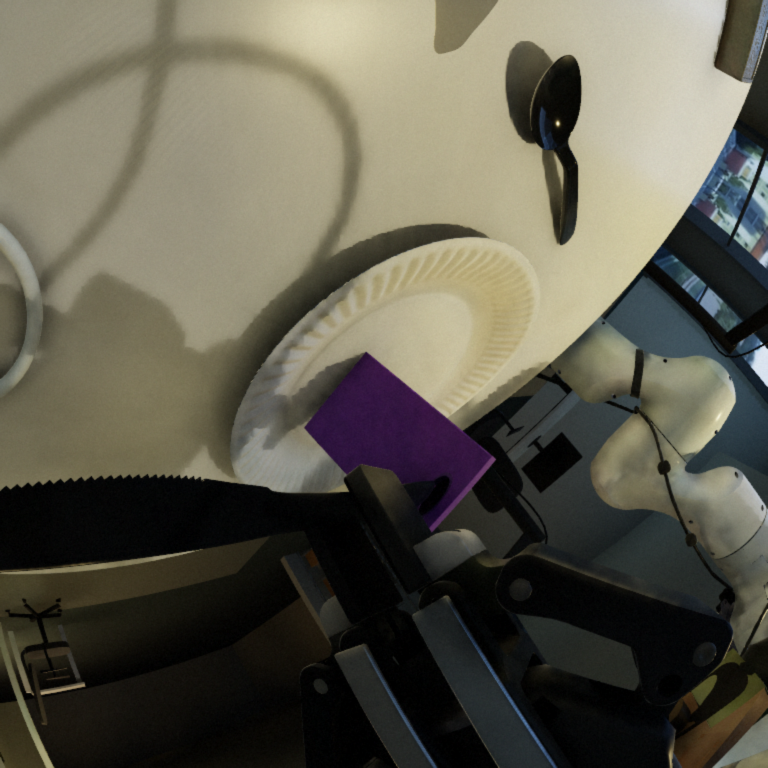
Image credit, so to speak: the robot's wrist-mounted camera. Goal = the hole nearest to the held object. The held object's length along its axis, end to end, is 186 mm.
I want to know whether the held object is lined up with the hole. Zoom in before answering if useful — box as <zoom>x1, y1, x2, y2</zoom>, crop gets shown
<zoom>370, 450, 470, 550</zoom>
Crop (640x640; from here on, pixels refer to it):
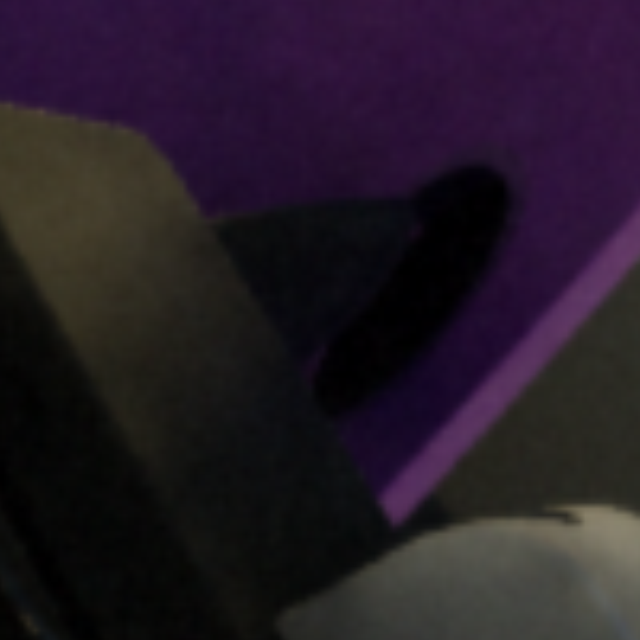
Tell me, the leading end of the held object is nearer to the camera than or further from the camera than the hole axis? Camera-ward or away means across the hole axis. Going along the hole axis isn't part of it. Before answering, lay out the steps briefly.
Leading end at (356, 295), hole at (384, 301)
Gap along the axis ≈ 0.9 mm
Pushed straight in, it lands at (360, 296)
Its miss has a component of 24.6 px further from the camera
Scale that way ≈ 13.17 px/mm
Offset = 24.6 / 13.17 = 1.9 mm
Answer: further
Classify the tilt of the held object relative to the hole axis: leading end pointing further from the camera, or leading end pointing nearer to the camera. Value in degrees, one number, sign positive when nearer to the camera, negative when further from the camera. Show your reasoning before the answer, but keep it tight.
Leading end at (356, 295)
10 mm back along its center line: (312, 304)
If it were straight, that would be at (316, 294)
The difference has a component of 4.1 px further from the camera
At about 13.85 px/mm, that's 4.1 / 13.85 = 0.3 mm
Its tail end leans asin(0.3 / 10) = 2° that way, so its leading end points nearer to the camera
Answer: 2
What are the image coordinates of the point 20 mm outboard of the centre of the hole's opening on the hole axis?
(303, 298)
